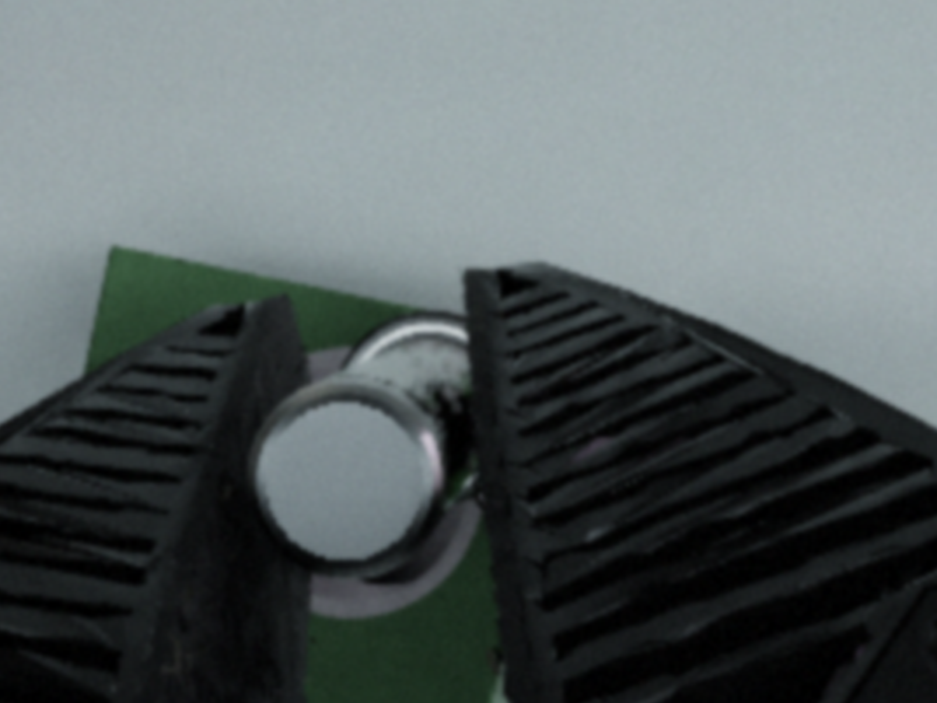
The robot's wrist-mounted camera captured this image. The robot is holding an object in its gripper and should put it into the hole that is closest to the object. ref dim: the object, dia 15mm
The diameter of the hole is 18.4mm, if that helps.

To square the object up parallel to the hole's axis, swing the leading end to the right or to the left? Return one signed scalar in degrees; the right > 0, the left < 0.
3
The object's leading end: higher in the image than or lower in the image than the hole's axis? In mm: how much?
higher, 5.8 mm
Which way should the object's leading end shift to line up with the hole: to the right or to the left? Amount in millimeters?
left, 6.7 mm
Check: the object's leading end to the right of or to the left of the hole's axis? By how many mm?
right, 6.7 mm
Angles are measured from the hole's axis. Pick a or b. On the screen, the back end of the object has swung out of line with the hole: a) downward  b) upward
a
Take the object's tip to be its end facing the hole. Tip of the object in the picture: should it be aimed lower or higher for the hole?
lower
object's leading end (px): [431, 407]
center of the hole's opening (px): [350, 482]
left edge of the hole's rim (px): [234, 481]
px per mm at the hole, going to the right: 12.7
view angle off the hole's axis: 10°
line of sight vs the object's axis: 6°
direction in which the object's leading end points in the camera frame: [0.03, -0.01, 1.00]
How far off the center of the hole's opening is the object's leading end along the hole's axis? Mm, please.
Can't tell exactly from nearly end-on: roughly 0 to 17 mm. A look from the side would settle it.
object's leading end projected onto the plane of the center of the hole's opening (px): [435, 407]
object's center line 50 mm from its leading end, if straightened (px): [308, 402]
